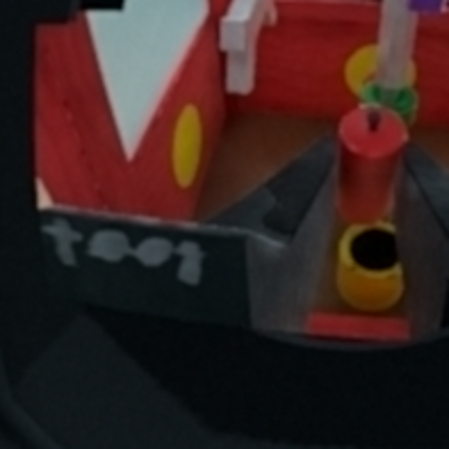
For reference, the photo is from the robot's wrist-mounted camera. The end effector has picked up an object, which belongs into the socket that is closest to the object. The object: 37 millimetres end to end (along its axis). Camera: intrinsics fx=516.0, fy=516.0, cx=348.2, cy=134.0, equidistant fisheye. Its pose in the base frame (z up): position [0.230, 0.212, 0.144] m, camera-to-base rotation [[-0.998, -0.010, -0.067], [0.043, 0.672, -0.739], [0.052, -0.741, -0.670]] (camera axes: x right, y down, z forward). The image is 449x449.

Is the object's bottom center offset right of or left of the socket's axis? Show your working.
Bottom at (362, 203), socket at (375, 248)
Gap along the axis ≈ 13.8 mm
Pushed straight in, it lands at (359, 235)
Its miss has a component of 18.3 px left
Scale that way ≈ 3.57 px/mm
Offset = 18.3 / 3.57 = 5.1 mm
So: left
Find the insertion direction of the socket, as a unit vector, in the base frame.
[0.00, 0.00, -1.00]
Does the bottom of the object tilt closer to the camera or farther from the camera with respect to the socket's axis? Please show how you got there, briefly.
Bottom at (362, 203)
30 mm back along its center line: (372, 133)
If it were straight, that would be at (372, 116)
The difference has a component of 15.6 px closer to the camera
At about 2.98 px/mm, that's 15.6 / 2.98 = 5.2 mm
Its top leans asin(5.2 / 30) = 10° that way, so its bottom points farther from the camera
So: farther
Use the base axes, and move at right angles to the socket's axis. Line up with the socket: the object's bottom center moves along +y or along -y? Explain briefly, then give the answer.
Move right ≈ 5.1 mm, along [-0.98, 0.18, 0.00]
Move farther from the camera ≈ -4.0 mm, along [-0.18, -0.98, 0.00]
y: 5.1 × 0.18 + -4.0 × -0.98 = 4.8 mm
So: +y
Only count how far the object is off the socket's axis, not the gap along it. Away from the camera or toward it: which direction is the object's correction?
Toward the camera.
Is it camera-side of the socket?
No.
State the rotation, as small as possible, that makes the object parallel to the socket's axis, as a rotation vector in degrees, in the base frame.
[10, -1, 0]
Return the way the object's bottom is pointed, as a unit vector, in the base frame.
[-0.01, -0.17, -0.98]
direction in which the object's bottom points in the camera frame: [-0.04, 0.61, 0.79]
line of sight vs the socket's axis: 36°
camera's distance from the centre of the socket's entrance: 14.4 cm
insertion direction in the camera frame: [-0.05, 0.74, 0.67]
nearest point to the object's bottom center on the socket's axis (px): (380, 217)
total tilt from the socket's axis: 10°
